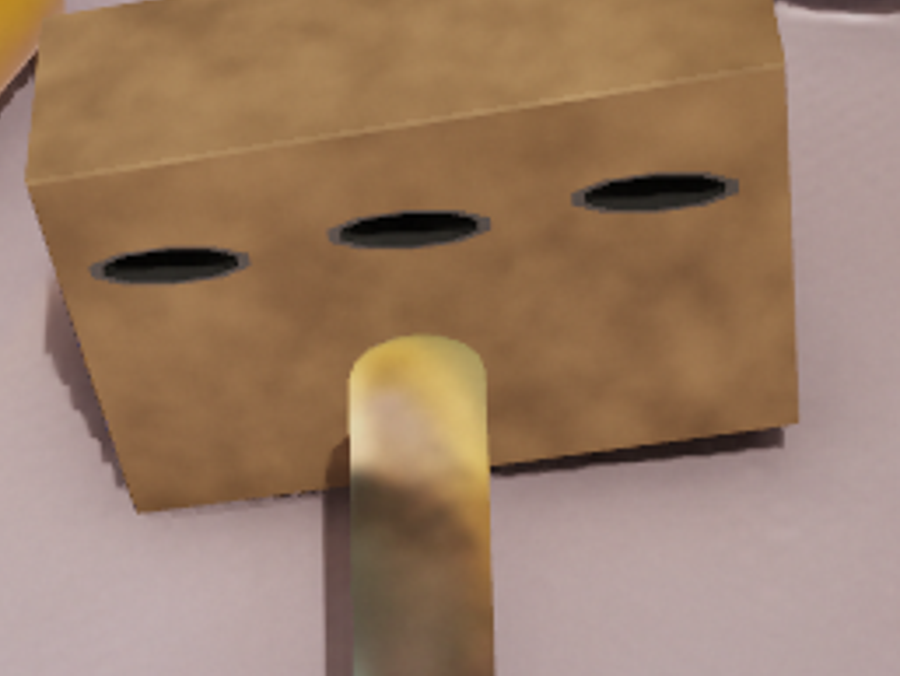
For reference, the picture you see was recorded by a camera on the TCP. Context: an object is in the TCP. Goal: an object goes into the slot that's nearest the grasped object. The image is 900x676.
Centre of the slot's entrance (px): [409, 230]
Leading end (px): [415, 336]
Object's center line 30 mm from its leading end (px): [423, 593]
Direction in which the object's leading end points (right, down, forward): [0.00, -0.87, 0.49]
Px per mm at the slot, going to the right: 10.0
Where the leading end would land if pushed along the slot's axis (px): [411, 236]
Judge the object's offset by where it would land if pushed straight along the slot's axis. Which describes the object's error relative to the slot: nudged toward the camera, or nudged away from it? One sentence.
It's nudged away from the camera.
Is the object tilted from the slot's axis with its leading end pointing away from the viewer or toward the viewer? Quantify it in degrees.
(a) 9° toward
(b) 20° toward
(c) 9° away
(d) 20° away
a
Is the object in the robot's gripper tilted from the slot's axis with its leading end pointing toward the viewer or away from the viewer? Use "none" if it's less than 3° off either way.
Toward
